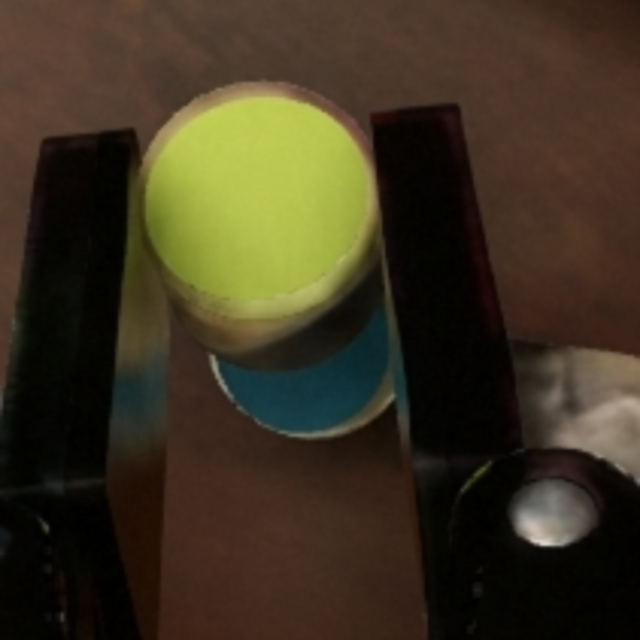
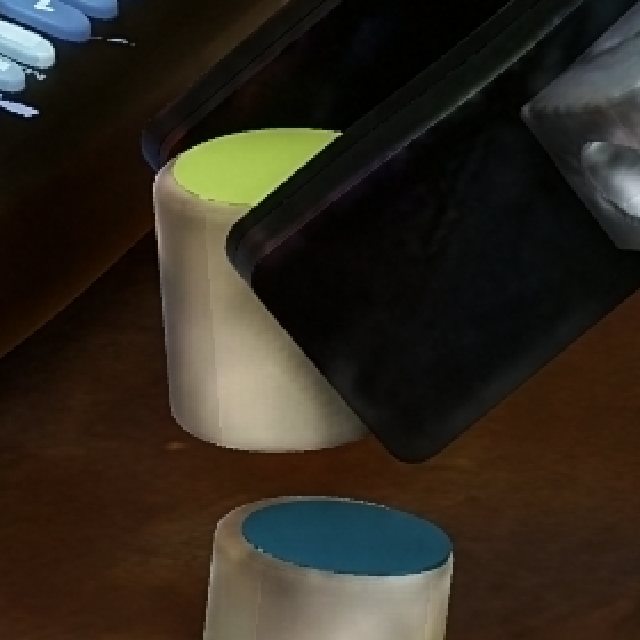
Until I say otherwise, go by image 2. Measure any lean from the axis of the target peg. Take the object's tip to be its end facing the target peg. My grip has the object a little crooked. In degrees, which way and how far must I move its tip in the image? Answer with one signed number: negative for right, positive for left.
9°
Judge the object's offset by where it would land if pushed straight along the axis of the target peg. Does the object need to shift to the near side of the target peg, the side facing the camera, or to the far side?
far
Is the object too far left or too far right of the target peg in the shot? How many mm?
Left, 4.0 mm
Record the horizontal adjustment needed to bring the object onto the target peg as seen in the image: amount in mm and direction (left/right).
4.0 mm right
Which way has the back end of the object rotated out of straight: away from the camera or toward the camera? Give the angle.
Toward the camera, 4°
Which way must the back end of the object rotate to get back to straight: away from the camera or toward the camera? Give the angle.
Away from the camera, 4°
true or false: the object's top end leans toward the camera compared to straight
true
